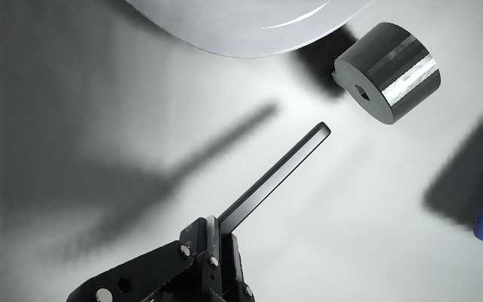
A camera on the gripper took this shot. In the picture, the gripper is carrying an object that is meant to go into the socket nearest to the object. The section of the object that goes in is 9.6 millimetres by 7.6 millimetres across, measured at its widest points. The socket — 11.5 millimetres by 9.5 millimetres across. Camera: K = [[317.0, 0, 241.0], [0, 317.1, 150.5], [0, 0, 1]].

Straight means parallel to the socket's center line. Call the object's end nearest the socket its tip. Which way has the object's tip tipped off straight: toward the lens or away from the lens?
Away from the lens, by 9°.
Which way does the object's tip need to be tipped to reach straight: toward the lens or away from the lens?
Toward the lens, by 9°.
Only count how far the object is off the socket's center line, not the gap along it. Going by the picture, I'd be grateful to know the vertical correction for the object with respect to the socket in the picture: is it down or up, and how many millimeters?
Up, 2.0 mm
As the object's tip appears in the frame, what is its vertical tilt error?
Tip tilted up
